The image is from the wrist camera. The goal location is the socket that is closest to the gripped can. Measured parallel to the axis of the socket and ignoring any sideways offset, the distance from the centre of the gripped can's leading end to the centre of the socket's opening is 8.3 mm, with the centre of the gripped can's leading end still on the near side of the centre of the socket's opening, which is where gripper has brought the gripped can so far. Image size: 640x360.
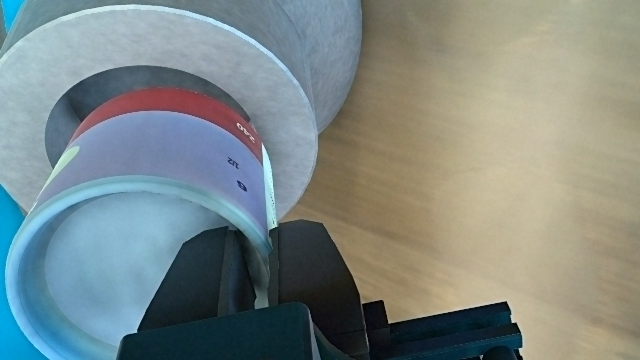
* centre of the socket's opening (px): [154, 152]
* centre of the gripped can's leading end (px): [170, 180]
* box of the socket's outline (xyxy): [44, 65, 259, 224]
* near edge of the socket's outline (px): [163, 66]
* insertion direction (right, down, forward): [-0.09, -0.69, 0.72]
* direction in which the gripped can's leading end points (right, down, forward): [-0.08, -0.51, 0.86]
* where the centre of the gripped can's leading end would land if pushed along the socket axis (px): [172, 162]
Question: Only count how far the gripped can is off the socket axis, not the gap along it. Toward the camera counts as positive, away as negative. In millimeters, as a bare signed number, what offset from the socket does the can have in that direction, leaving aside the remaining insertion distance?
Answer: -3.3
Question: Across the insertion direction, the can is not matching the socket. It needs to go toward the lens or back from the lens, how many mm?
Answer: Toward the lens, 3.3 mm.
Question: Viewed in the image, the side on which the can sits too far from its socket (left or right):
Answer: Right
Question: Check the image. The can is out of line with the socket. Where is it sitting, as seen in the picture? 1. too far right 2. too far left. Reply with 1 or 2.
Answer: 1
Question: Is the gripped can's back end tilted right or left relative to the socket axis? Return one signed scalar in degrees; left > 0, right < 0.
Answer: 3
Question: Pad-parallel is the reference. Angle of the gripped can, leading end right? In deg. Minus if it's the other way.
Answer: 0
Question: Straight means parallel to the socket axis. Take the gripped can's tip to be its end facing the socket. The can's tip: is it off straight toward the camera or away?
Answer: Away, by 12°.
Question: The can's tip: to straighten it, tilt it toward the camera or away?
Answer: Toward, by 12°.
